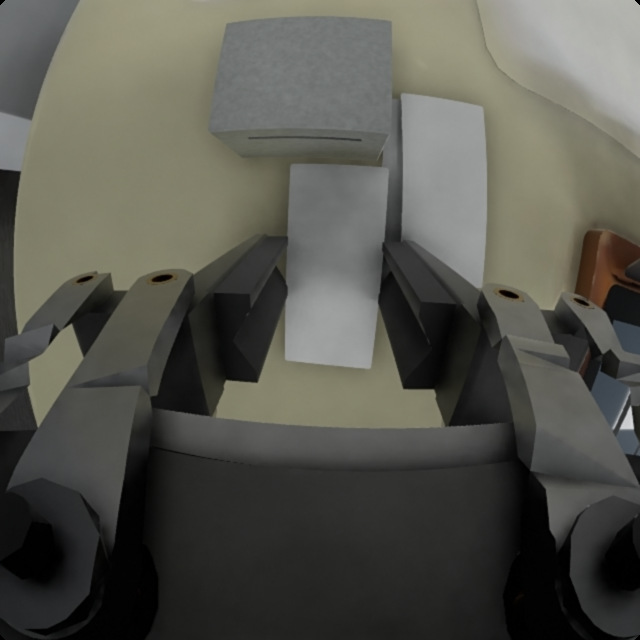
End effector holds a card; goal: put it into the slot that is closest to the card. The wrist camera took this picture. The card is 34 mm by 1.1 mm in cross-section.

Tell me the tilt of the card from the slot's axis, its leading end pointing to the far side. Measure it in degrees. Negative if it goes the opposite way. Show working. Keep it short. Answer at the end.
If it were straight, the card would be seen about 76° from end-on
It's seen about 79° from end-on
Its tail end leans 79 - 76 = 3° to the far side, so its leading end points to the near side
Final answer: -3
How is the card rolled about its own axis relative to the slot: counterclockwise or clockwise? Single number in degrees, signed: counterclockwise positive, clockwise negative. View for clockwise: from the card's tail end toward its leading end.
4
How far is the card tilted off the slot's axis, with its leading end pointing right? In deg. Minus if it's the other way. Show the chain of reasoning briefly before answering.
Leading end at [339, 164]
50 mm back along its center line: [331, 304]
If it were straight, that would be at [330, 305]
The difference has a component of 1.6 px right
At about 2.77 px/mm, that's 1.6 / 2.77 = 0.6 mm
Its tail end leans asin(0.6 / 50) = 1° that way, so its leading end points left
Final answer: -1
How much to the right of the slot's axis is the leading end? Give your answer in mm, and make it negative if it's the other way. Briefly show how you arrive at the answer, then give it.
Leading end at [339, 164], slot at [303, 137]
Gap along the axis ≈ 4.8 mm
Pushed straight in, it lands at [340, 151]
Its miss has a component of 37.1 px right
Scale that way ≈ 3.1 px/mm
Offset = 37.1 / 3.1 = 12.0 mm
Final answer: 12.0
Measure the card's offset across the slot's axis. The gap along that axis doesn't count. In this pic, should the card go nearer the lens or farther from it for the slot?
Nearer
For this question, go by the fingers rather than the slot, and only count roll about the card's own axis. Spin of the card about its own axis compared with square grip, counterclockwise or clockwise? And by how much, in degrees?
counterclockwise, 6°
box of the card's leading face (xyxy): [290, 163, 388, 168]
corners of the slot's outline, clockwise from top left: [247, 137], [362, 139], [361, 141], [248, 139]
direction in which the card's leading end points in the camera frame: [0.05, -0.95, -0.31]
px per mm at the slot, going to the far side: 1.0
